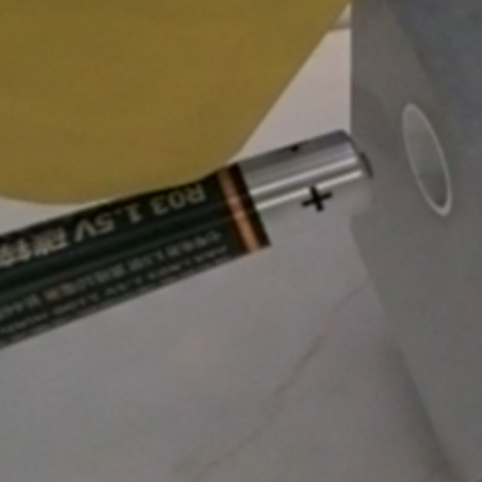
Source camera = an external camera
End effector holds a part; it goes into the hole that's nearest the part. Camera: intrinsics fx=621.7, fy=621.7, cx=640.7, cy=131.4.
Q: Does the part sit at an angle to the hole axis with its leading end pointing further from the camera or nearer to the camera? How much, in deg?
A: nearer, 2.0°
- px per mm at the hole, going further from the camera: 2.3

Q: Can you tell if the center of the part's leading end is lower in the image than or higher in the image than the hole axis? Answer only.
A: higher

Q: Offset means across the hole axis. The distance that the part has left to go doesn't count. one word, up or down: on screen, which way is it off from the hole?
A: up
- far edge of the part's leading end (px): (362, 166)
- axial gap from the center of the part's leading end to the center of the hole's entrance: 5.8 mm
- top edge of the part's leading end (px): (354, 126)
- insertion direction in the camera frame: [0.78, -0.27, 0.56]
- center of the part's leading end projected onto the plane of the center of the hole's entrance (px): (415, 150)
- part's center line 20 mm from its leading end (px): (175, 231)
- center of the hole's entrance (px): (425, 160)
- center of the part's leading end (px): (369, 164)
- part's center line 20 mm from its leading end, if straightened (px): (171, 223)
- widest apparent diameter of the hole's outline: 101 px
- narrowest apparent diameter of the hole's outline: 28 px

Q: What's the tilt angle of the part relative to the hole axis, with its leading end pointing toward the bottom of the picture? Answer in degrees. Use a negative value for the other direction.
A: -2.7

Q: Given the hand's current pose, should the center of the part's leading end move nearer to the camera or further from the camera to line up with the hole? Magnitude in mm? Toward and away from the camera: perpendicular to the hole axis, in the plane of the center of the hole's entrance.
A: nearer, 3.0 mm
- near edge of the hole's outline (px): (440, 156)
